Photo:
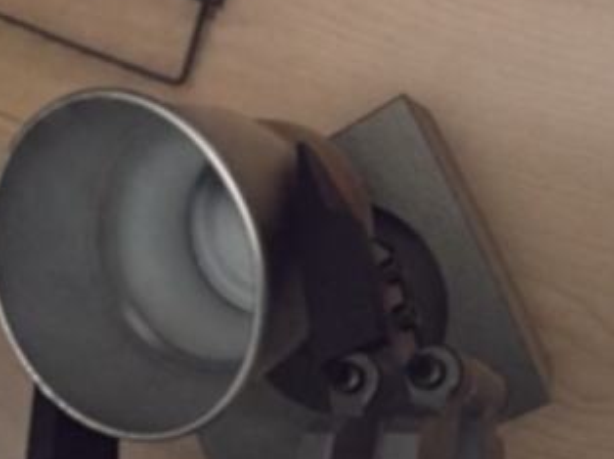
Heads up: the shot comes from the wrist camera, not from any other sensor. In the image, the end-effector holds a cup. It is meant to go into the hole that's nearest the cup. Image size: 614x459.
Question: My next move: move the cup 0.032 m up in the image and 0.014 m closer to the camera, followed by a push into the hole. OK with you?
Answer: Not yet. That move goes the wrong way. Tilt the cup's rear end 7° up in the image, pivoting on its leading end. Shift the cup 0.032 m down in the image and 0.014 m closer to the camera. Then slide it straight in.
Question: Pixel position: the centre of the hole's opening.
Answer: (336, 310)
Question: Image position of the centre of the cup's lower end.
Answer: (271, 224)
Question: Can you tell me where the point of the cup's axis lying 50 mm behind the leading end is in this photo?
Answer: (186, 249)
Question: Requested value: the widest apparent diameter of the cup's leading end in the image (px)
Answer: 206 px
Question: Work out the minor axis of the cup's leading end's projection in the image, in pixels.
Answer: 187 px
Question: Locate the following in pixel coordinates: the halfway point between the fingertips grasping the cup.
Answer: (184, 206)
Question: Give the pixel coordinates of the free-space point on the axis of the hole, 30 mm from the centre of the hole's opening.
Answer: (297, 325)
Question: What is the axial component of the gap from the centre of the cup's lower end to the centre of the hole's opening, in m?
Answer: 0.007 m
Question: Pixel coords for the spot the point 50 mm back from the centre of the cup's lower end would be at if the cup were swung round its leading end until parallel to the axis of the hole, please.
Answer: (181, 225)
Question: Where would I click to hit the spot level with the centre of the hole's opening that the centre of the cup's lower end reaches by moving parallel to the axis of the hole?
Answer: (281, 223)
